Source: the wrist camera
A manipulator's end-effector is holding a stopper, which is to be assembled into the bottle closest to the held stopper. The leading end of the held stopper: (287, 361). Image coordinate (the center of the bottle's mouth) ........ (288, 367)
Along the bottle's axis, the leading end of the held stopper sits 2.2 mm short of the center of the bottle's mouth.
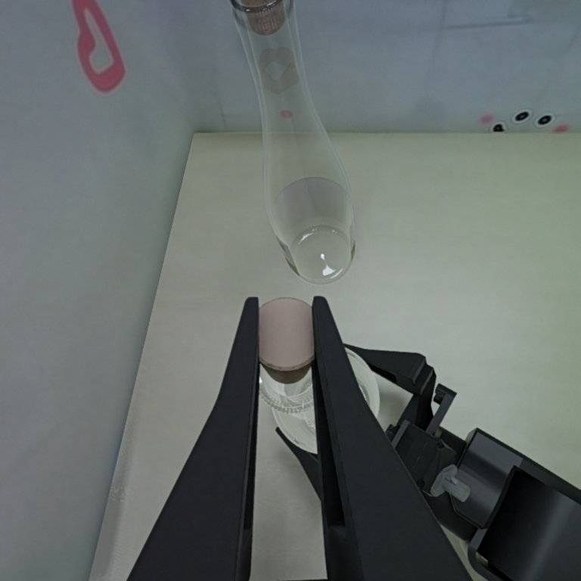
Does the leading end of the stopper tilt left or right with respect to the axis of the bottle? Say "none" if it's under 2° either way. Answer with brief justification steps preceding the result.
Leading end at (287, 361)
30 mm back along its center line: (286, 335)
If it were straight, that would be at (271, 346)
The difference has a component of 14.6 px right
At about 3.29 px/mm, that's 14.6 / 3.29 = 4.4 mm
Its back end leans asin(4.4 / 30) = 8° that way, so its leading end points left
Final answer: Left

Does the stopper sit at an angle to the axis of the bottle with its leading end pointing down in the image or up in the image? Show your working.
Leading end at (287, 361)
30 mm back along its center line: (286, 335)
If it were straight, that would be at (271, 346)
The difference has a component of 11.4 px up in the image
At about 3.3 px/mm, that's 11.4 / 3.3 = 3.5 mm
Its back end leans asin(3.5 / 30) = 7° that way, so its leading end points down in the image
Final answer: Down

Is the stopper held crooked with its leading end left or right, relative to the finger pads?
Right

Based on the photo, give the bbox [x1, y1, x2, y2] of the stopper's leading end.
[264, 339, 310, 384]

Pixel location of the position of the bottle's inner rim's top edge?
(288, 338)

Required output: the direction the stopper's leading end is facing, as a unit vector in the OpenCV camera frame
[0.01, 0.42, 0.91]

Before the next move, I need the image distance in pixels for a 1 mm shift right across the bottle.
2.7

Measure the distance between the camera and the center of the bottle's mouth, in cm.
15.8 cm

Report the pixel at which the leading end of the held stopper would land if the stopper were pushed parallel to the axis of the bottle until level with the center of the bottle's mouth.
(288, 362)

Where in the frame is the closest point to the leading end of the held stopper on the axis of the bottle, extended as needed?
(287, 366)
